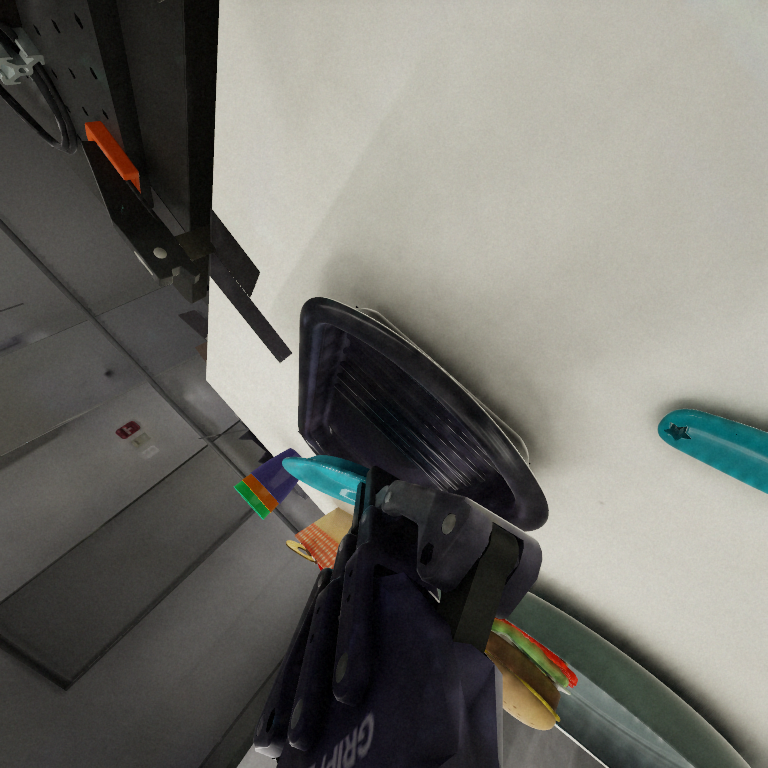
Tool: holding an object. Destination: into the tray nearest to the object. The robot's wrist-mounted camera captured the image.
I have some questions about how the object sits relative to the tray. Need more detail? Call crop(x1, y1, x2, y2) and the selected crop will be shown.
crop(200, 250, 670, 720)
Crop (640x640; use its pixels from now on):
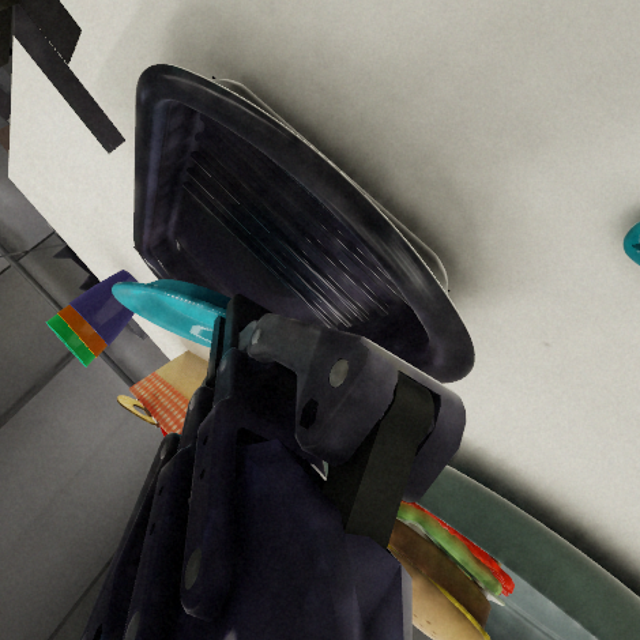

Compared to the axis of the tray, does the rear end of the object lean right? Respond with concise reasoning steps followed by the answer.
Leading end at (210, 307)
10 mm back along its center line: (203, 325)
If it were straight, that would be at (196, 321)
The difference has a component of 7.2 px right
At about 1.96 px/mm, that's 7.2 / 1.96 = 3.7 mm
Its rear end leans asin(3.7 / 10) = 22° that way, so its leading end points left
=> yes

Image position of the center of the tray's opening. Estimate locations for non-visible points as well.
(228, 285)

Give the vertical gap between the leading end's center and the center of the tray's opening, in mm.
14.7

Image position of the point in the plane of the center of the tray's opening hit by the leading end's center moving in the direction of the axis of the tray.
(228, 287)

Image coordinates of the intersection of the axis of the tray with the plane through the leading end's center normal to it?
(209, 305)
